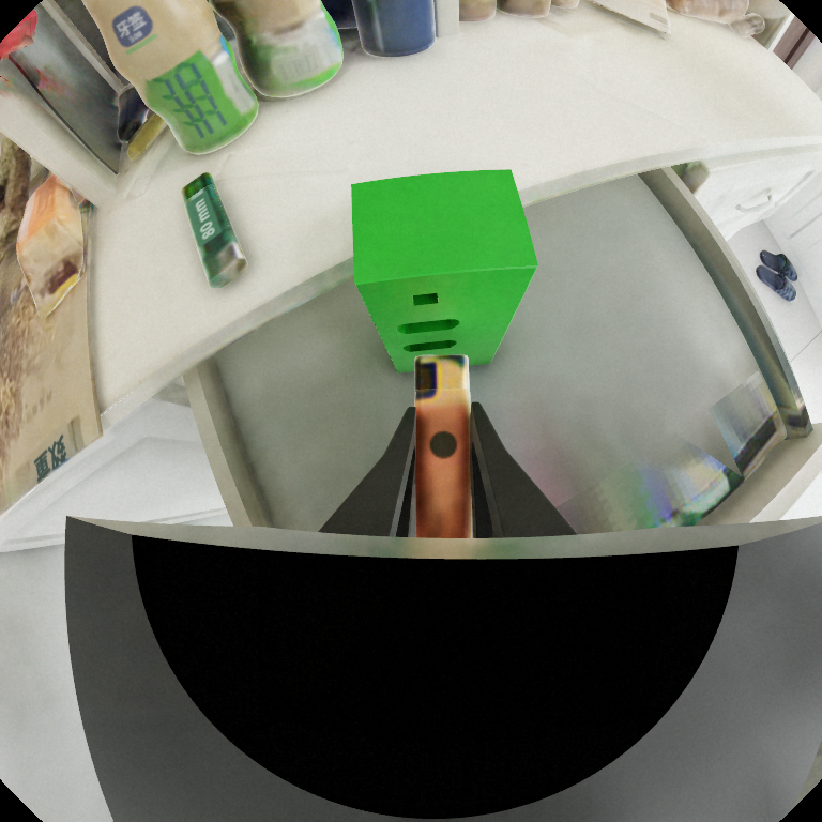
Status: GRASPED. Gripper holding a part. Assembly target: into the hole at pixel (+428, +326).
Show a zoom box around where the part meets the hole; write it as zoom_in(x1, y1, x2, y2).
zoom_in(300, 270, 630, 600)
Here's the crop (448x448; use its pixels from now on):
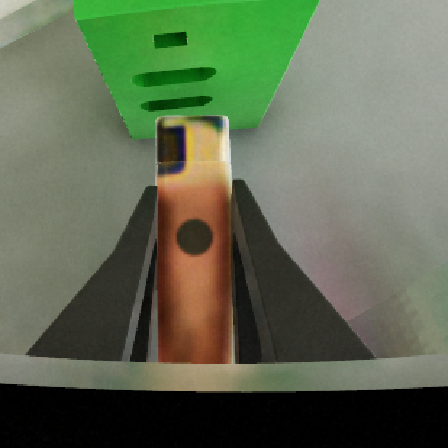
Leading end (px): (191, 118)
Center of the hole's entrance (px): (174, 77)
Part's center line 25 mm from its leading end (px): (193, 199)
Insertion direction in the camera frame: [-0.09, -0.99, 0.14]
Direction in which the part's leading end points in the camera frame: [-0.01, -0.99, 0.11]
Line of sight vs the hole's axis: 70 degrees
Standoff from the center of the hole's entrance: 9 mm
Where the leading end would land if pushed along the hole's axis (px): (188, 89)
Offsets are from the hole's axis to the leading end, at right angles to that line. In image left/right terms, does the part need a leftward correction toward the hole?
Yes
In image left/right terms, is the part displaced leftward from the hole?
No
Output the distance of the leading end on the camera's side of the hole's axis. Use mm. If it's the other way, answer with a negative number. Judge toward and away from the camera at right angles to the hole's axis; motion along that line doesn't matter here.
-12
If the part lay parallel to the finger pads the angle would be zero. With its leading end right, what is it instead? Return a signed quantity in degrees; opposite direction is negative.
-2
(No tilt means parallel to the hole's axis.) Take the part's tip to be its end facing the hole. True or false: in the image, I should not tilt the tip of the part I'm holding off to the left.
False
